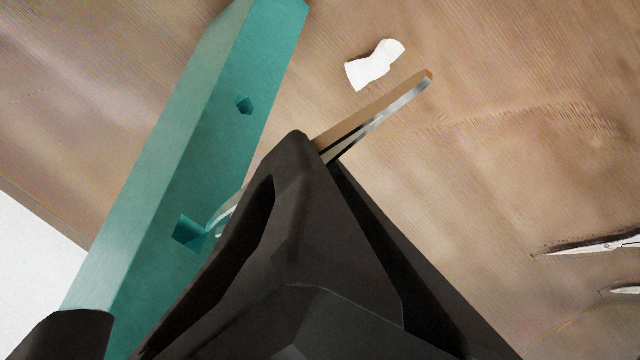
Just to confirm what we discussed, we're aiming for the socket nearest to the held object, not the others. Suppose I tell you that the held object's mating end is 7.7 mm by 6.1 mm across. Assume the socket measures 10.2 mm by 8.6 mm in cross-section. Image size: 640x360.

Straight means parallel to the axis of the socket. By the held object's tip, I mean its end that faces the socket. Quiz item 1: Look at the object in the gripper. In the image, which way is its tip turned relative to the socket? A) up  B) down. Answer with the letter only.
B
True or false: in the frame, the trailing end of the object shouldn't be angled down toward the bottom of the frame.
False
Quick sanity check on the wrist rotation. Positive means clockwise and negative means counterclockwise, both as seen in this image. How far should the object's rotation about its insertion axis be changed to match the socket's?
4°
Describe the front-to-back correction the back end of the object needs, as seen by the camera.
Leaning toward the camera
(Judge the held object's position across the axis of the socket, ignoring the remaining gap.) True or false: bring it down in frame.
False
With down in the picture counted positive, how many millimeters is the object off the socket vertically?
2 mm
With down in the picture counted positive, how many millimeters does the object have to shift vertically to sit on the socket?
-2 mm
